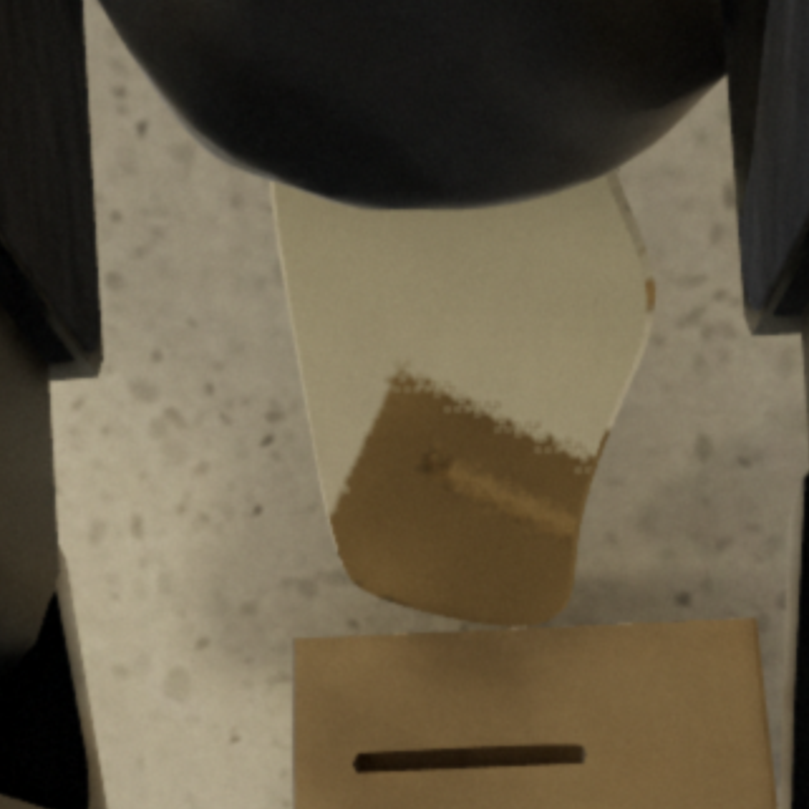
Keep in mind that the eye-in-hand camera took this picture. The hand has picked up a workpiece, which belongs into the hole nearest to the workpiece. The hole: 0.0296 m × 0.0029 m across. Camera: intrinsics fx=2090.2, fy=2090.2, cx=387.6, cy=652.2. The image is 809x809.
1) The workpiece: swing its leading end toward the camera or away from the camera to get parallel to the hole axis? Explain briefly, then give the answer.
If it were straight, the workpiece would be seen about 28° from end-on
It's seen about 13° from end-on
Its rear end leans 28 - 13 = 15° toward the camera, so its leading end points away from the camera
Answer: toward
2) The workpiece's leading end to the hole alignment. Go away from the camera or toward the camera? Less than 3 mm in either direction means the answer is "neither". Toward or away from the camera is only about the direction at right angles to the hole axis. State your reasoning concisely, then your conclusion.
Leading end at (456,615), hole at (469,757)
Gap along the axis ≈ 6.1 mm
Pushed straight in, it lands at (457,637)
Its miss has a component of 120.7 px away from the camera
Scale that way ≈ 7.02 px/mm
Offset = 120.7 / 7.02 = 17.2 mm
Answer: toward
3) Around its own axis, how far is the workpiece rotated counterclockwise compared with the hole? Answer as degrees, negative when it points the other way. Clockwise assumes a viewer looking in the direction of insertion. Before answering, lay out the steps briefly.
Across its leading end, its midline runs from (408,606) to (504,625)
Matched to the hole, that would run from (407,617) to (505,613)
So it's rolled about 14° clockwise
Answer: -14
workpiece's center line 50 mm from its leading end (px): (445,510)
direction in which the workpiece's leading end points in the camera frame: [0.05, 0.20, 0.98]
